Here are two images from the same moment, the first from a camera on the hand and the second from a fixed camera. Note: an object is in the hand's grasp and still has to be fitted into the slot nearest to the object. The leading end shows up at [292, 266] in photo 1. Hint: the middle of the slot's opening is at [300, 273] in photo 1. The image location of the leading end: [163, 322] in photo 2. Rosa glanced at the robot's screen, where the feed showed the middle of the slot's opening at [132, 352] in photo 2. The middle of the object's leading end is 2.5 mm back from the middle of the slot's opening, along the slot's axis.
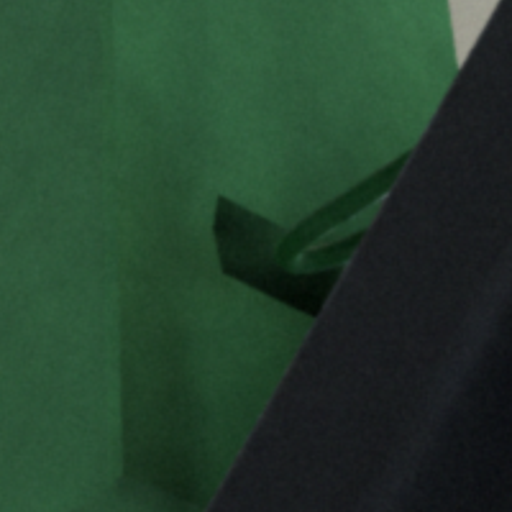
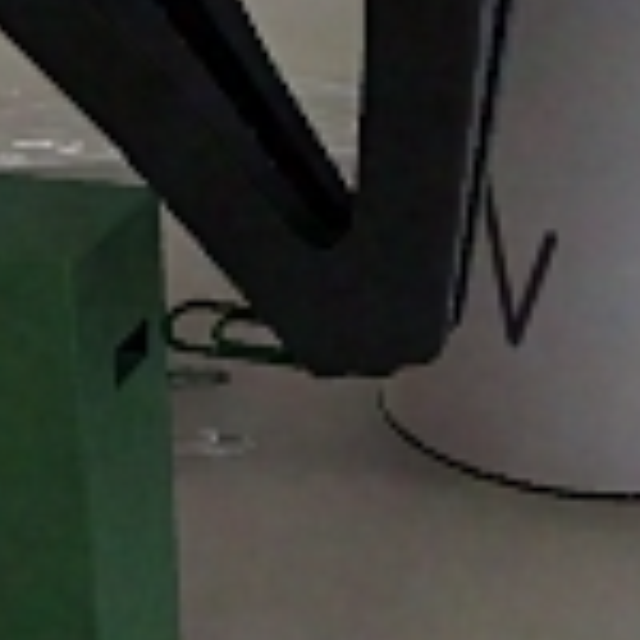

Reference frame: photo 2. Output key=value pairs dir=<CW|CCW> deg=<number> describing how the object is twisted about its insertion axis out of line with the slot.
dir=CCW deg=27
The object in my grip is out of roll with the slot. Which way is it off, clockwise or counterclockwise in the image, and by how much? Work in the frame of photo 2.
Counterclockwise, by 27°.
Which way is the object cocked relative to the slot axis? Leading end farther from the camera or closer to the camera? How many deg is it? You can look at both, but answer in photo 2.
farther, 2°
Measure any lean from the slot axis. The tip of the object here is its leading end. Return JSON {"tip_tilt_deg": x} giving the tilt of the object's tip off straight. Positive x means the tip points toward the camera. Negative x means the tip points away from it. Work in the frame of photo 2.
{"tip_tilt_deg": -2}
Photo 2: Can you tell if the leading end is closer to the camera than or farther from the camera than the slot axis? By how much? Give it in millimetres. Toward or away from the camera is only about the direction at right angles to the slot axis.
farther, 2 mm
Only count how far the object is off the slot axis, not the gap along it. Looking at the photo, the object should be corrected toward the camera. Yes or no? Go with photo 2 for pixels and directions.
Yes
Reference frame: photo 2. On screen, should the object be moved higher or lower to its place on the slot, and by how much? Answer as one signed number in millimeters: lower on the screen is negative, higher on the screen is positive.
-4 mm
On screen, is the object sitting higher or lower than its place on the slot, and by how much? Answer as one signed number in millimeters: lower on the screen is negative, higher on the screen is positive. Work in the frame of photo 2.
+4 mm
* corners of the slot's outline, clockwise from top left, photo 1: [211, 190], [378, 276], [387, 353], [215, 269]
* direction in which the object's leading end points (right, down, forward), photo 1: [-0.78, 0.52, 0.34]
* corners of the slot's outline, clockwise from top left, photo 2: [148, 314], [150, 351], [115, 392], [112, 353]
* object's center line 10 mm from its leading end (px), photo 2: [251, 333]
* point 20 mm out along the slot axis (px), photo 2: [313, 371]
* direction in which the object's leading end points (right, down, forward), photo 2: [-0.97, -0.14, 0.20]
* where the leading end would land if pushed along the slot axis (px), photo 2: [141, 319]
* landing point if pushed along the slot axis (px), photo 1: [253, 293]
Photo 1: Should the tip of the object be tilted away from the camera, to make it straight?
Yes
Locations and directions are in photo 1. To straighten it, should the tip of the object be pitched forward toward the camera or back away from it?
The tip should be pitched back away from the camera.
